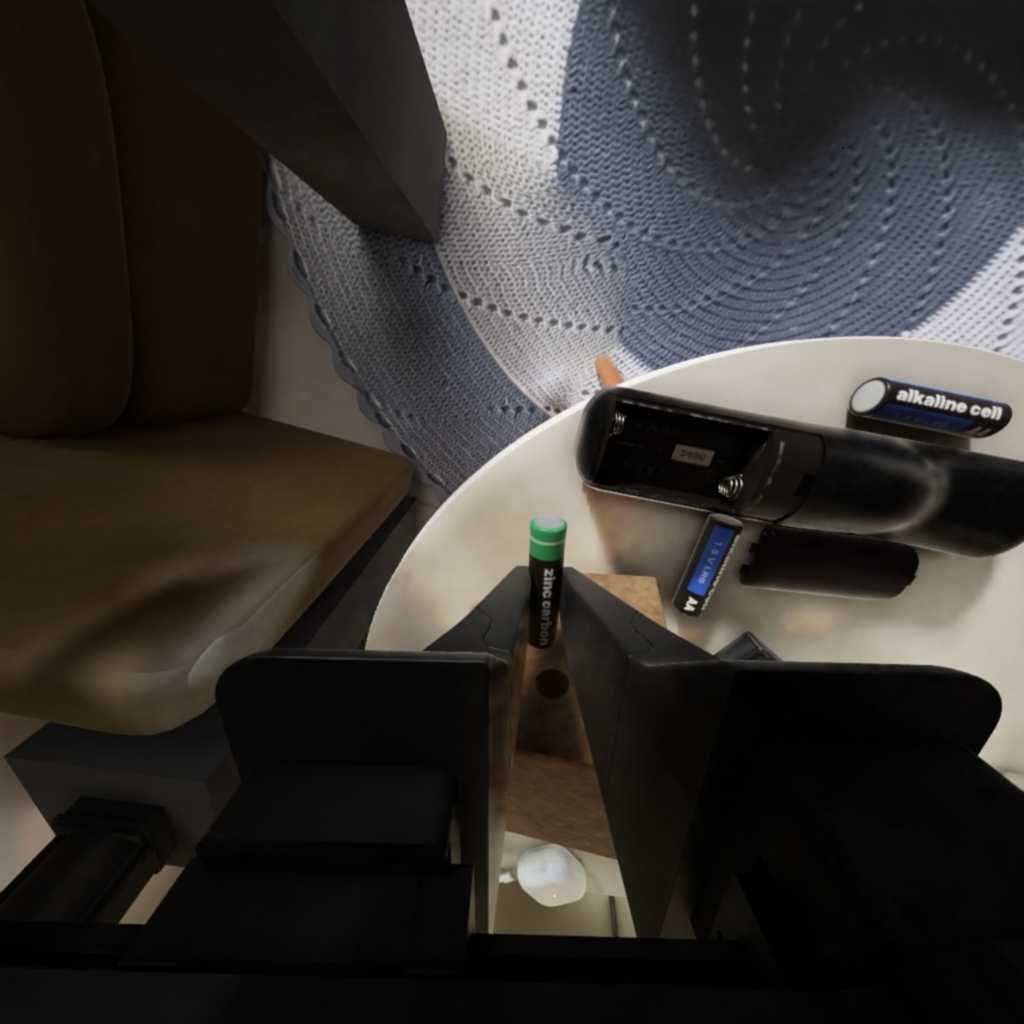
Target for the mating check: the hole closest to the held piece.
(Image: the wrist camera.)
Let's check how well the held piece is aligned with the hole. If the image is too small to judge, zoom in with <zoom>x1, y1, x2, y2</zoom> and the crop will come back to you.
<zoom>430, 520, 640, 730</zoom>
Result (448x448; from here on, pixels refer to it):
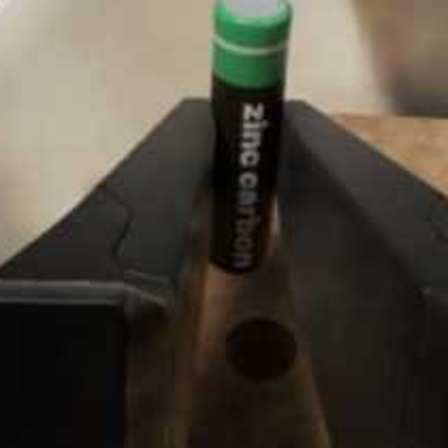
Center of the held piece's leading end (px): [236, 256]
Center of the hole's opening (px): [260, 348]
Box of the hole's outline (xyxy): [223, 317, 297, 381]
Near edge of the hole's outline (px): [263, 381]
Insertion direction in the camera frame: [0.09, 0.91, 0.40]
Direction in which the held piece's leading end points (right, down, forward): [-0.02, 0.91, 0.42]
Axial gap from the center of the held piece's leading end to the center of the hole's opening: 11 mm
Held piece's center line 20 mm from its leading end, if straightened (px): [227, 151]
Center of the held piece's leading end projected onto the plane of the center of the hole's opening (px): [239, 306]
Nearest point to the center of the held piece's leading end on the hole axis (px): [257, 296]
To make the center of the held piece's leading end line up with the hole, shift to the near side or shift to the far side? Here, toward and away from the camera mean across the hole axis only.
Near side
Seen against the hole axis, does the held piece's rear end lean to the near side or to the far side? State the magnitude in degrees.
1 degree to the near side
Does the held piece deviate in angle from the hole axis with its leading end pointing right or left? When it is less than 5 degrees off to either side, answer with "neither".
Left
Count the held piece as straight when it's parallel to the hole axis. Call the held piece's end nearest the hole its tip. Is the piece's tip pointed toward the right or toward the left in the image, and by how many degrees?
Toward the left, 6°
